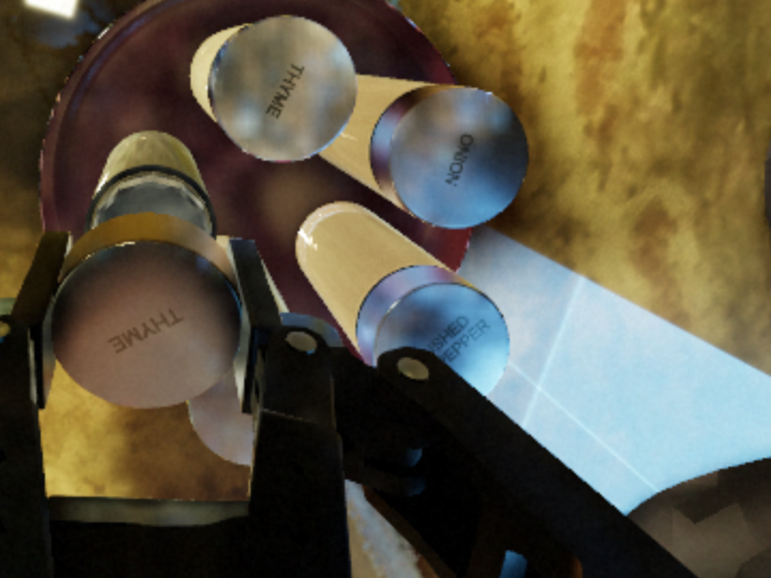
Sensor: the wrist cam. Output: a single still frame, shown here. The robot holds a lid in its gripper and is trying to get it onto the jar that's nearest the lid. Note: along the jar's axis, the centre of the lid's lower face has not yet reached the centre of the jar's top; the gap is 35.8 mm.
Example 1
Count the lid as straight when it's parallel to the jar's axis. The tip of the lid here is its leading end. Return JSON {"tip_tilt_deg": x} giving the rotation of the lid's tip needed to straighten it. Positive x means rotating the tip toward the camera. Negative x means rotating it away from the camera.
{"tip_tilt_deg": -9}
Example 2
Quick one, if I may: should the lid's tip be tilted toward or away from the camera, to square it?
Away
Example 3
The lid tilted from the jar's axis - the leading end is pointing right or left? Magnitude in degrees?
1° right
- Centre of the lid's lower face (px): [147, 293]
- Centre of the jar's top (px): [151, 242]
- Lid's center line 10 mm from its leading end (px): [145, 320]
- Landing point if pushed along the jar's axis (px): [147, 242]
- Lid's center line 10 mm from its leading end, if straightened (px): [146, 313]
